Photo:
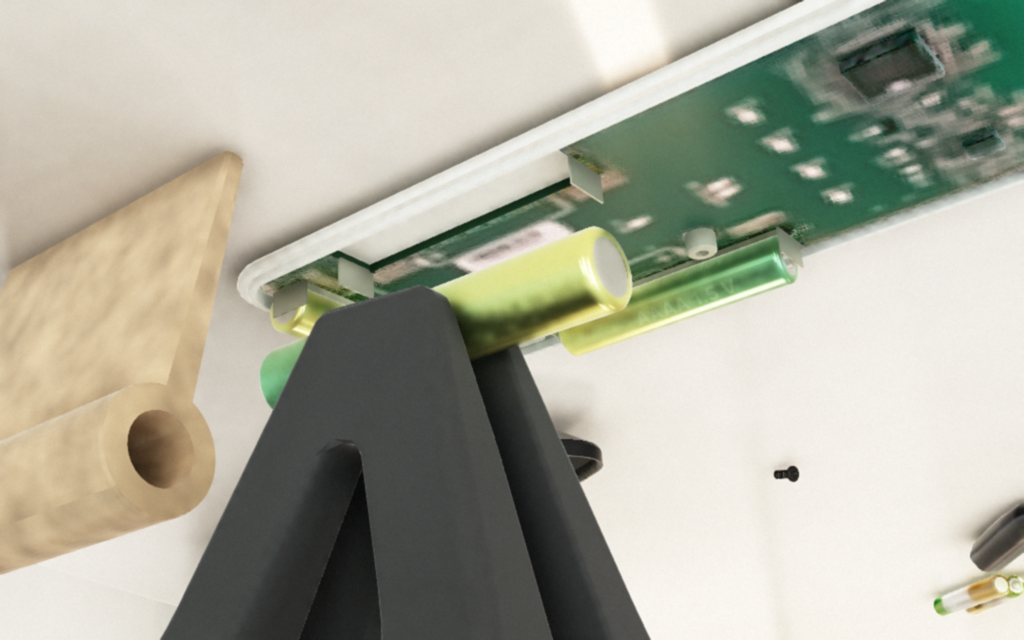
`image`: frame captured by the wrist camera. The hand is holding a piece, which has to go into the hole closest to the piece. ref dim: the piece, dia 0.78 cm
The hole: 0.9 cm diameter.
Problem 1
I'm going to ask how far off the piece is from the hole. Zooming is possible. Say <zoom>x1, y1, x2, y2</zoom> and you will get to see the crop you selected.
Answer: <zoom>70, 260, 350, 540</zoom>
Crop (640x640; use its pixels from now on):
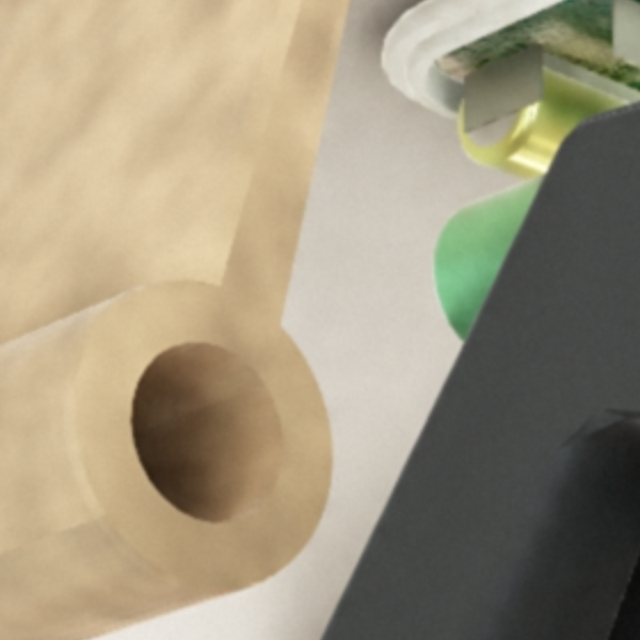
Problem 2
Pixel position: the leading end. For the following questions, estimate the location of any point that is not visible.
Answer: (478, 290)
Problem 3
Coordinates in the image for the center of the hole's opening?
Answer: (209, 431)
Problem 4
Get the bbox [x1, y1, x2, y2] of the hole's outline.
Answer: [131, 342, 282, 522]
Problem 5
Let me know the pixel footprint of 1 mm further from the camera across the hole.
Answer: 16.3
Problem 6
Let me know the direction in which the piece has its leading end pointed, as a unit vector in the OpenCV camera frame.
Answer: [-0.80, 0.28, 0.53]
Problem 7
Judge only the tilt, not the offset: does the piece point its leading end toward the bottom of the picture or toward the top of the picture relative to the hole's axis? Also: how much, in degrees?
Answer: up, 1°
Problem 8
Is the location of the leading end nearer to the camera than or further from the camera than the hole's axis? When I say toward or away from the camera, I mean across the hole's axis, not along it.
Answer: further
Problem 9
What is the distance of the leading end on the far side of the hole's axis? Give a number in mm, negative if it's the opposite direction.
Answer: +2.3
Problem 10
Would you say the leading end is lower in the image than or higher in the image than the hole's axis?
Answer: higher
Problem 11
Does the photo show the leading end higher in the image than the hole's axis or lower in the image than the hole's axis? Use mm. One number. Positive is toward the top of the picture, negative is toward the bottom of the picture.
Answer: +1.7
